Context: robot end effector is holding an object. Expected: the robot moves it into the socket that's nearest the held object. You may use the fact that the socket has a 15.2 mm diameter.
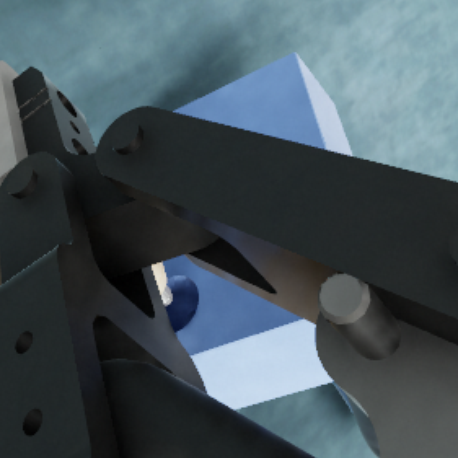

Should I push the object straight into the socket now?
Yes. It's lined up and straight, so slide it straight in.
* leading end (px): (167, 299)
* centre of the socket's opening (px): (173, 303)
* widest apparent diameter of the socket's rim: 62 px
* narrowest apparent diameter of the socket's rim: 46 px
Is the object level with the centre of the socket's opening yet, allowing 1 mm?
no
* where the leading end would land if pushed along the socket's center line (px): (173, 305)
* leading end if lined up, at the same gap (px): (166, 298)
